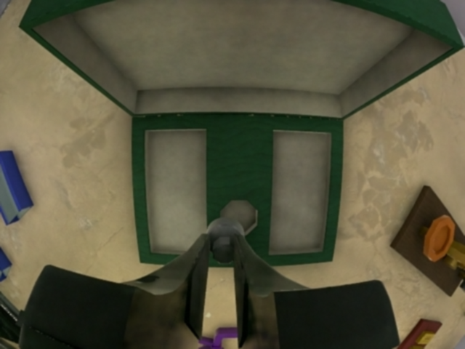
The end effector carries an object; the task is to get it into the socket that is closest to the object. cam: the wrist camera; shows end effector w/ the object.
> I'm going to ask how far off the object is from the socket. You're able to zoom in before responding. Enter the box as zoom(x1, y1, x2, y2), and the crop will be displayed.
zoom(180, 180, 290, 290)
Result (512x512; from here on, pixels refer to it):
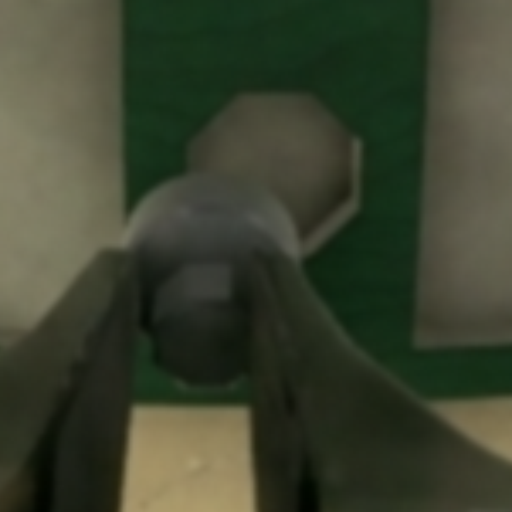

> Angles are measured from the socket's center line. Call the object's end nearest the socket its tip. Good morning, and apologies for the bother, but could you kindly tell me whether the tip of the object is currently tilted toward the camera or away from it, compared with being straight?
Toward

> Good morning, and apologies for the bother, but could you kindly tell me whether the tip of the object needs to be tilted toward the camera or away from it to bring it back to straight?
Away

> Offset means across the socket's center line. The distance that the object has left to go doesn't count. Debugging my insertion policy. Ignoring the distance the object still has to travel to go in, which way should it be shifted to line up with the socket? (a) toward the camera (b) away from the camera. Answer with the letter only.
a

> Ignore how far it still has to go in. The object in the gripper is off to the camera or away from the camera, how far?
Away from the camera, 3.5 mm.
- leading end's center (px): (210, 247)
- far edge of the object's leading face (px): (217, 320)
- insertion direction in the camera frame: [-0.02, -0.11, 0.99]
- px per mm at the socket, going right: 5.9
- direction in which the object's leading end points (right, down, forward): [-0.01, -0.23, 0.97]
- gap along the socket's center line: 21.2 mm
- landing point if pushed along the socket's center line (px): (211, 203)
